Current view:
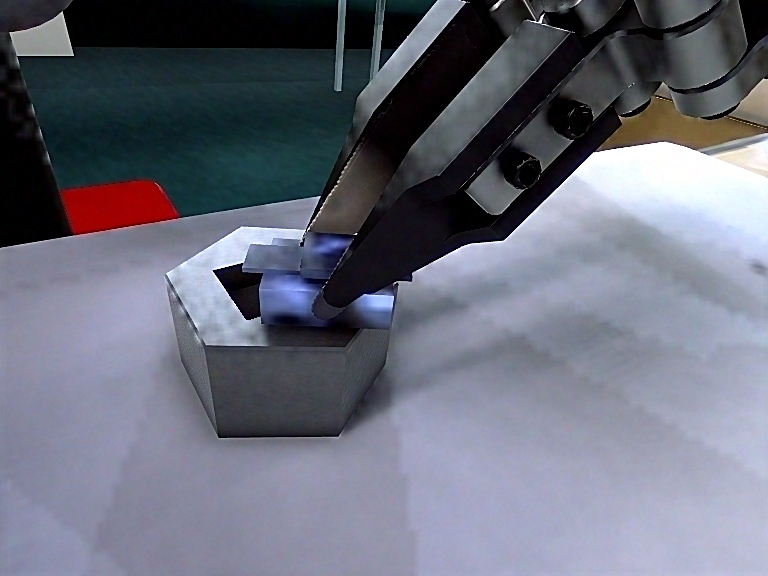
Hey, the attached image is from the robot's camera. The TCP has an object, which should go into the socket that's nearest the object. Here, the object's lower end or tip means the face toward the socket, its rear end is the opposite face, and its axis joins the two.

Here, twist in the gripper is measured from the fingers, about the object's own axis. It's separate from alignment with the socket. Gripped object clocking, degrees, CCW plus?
-17.1°
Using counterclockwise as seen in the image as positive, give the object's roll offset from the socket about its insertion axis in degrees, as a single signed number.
-32.8
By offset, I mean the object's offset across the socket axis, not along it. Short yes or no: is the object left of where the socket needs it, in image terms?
No
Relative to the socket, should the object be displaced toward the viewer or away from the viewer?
Away from the viewer
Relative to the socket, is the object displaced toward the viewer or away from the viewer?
Toward the viewer
